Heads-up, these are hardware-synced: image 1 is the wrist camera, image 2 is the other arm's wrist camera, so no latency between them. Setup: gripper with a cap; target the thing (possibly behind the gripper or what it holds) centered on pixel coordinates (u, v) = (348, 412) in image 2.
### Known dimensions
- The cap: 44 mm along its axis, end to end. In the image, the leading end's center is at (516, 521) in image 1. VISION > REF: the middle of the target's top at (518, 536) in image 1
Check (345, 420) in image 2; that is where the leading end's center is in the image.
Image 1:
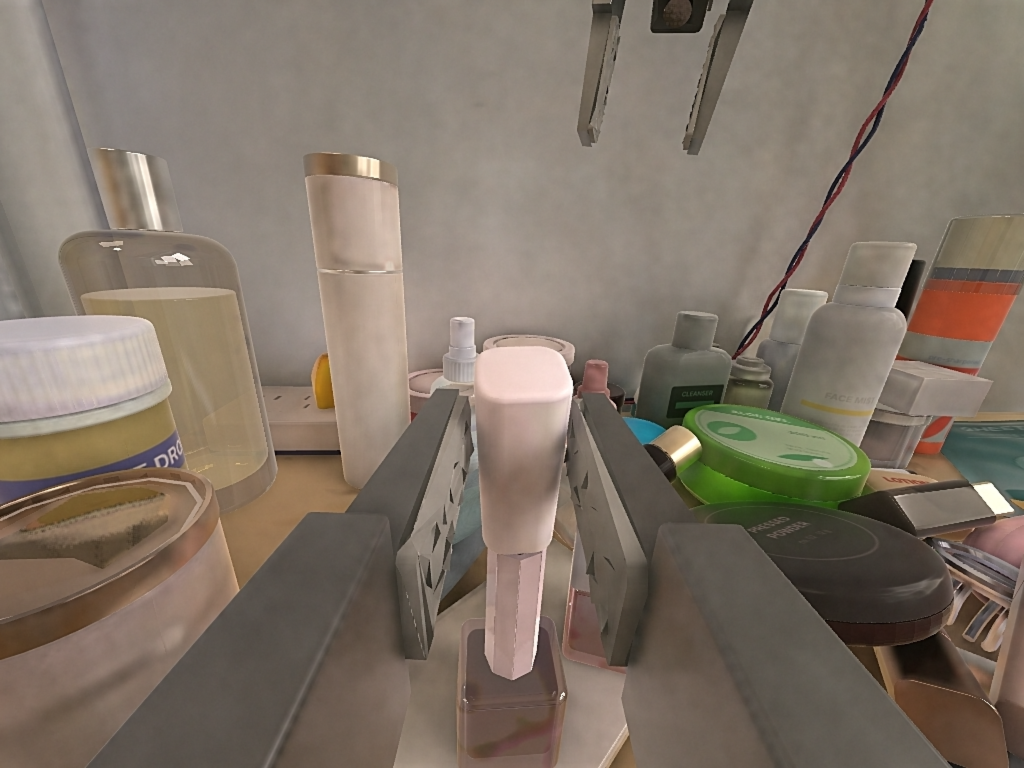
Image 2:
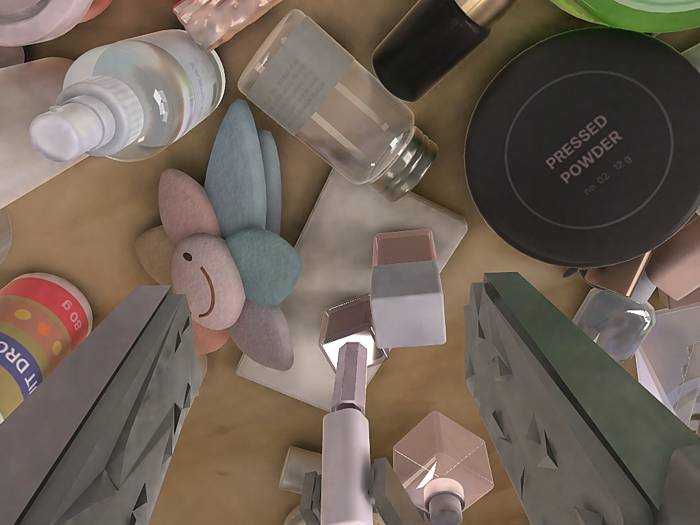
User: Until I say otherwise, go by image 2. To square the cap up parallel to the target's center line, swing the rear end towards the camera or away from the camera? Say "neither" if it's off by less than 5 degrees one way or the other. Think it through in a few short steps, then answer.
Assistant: Leading end at (345, 420)
30 mm back along its center line: (346, 494)
If it were straight, that would be at (340, 481)
The difference has a component of 15.4 px away from the camera
At about 1.95 px/mm, that's 15.4 / 1.95 = 7.9 mm
Its rear end leans asin(7.9 / 30) = 15° that way, so its leading end points towards the camera
Answer: towards

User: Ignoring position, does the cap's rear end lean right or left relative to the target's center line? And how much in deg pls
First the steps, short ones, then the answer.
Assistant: Leading end at (345, 420)
30 mm back along its center line: (346, 494)
If it were straight, that would be at (340, 481)
The difference has a component of 8.0 px right
At about 2.81 px/mm, that's 8.0 / 2.81 = 2.8 mm
Its rear end leans asin(2.8 / 30) = 5° that way, so its leading end points left
Answer: right, 5 degrees

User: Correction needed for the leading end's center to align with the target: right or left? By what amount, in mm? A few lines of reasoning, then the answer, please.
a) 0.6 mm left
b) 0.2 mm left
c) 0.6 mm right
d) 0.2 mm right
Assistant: Leading end at (345, 420), target at (348, 412)
Gap along the axis ≈ 4.1 mm
Pushed straight on, it lands at (346, 412)
Its miss has a component of 1.5 px left
Scale that way ≈ 2.46 px/mm
Offset = 1.5 / 2.46 = 0.6 mm
Answer: c

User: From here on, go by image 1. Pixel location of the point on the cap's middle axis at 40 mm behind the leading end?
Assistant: (521, 385)

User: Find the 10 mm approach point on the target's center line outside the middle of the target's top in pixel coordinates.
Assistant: (520, 501)

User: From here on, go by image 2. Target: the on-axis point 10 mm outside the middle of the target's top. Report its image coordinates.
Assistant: (346, 430)

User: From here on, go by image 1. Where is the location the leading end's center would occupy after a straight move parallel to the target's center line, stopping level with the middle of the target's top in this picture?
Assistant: (515, 535)
